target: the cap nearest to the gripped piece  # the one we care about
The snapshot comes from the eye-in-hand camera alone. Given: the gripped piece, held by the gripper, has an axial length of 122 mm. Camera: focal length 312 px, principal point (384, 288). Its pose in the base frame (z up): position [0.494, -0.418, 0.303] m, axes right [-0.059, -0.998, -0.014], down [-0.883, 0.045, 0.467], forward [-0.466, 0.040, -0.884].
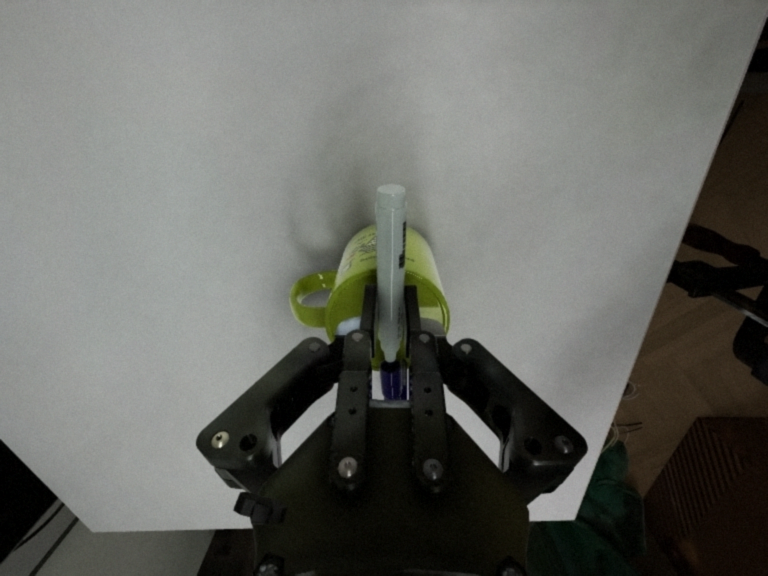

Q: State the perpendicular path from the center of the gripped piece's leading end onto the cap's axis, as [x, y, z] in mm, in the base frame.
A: [0.0, 0.2, -1.5]

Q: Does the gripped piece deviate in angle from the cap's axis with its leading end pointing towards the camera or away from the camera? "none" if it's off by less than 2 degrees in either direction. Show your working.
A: If it were straight, the gripped piece would be seen about 49° from end-on
It's seen about 38° from end-on
Its rear end leans 49 - 38 = 11° towards the camera, so its leading end points away from the camera
=> away

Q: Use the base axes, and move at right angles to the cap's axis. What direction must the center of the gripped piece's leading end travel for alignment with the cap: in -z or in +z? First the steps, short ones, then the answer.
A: Move right ≈ -0.1 mm, along [0.00, -1.00, -0.04]
Move away from the camera ≈ 1.5 mm, along [-0.01, 0.04, -1.00]
z: -0.1 × -0.04 + 1.5 × -1.0 = -1.5 mm
=> -z

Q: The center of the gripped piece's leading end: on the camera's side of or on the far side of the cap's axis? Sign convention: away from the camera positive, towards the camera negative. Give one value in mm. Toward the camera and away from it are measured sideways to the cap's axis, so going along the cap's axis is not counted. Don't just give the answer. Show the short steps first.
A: Leading end at (390, 365), cap at (390, 365)
Gap along the axis ≈ 1.7 mm
Pushed straight in, it lands at (390, 367)
Its miss has a component of 1.5 px towards the camera
Scale that way ≈ 1.0 px/mm
Offset = 1.5 / 1.0 = 1.5 mm
=> -1.5

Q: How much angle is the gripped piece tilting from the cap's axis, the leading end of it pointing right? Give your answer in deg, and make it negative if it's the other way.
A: -3

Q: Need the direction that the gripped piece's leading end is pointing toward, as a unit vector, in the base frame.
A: [-0.98, 0.05, -0.17]
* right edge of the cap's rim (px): (399, 365)
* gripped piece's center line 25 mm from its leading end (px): (390, 339)
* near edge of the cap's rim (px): (390, 372)
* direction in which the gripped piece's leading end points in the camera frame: [0.01, 0.79, 0.61]
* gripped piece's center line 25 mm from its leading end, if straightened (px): (388, 335)
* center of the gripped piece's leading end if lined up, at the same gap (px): (389, 363)
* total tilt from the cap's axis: 11 degrees
